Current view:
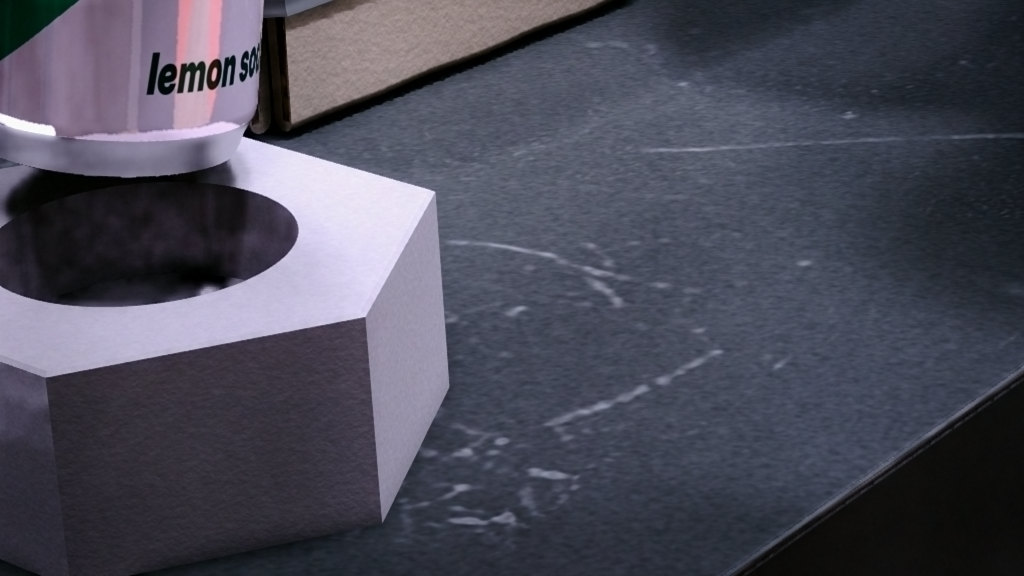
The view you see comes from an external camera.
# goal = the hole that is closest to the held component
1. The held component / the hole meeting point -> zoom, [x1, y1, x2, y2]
[0, 0, 560, 560]
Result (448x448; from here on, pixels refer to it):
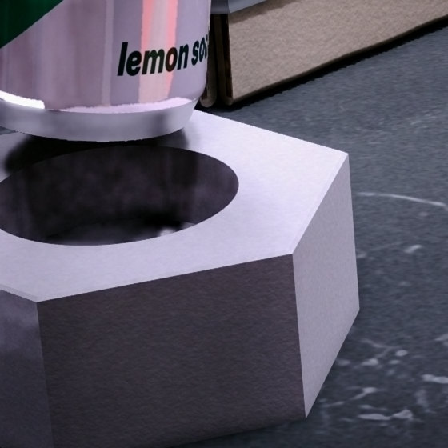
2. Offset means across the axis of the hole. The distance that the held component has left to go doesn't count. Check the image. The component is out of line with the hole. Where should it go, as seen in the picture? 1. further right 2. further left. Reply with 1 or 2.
1
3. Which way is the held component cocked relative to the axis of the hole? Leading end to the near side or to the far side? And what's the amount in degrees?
near side, 5°
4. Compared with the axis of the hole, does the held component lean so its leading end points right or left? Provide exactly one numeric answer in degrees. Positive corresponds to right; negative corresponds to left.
-9
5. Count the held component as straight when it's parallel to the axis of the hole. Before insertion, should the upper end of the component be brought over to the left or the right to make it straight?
left
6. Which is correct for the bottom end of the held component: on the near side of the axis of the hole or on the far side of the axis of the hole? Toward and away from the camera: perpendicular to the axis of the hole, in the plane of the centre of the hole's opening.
far side
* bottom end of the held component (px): (84, 114)
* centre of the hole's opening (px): (112, 193)
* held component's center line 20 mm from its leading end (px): (88, 25)
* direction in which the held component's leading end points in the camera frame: [-0.08, 0.95, 0.29]
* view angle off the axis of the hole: 68°
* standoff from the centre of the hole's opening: 8.8 mm
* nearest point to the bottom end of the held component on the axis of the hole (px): (108, 155)
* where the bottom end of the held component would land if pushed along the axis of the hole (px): (88, 151)
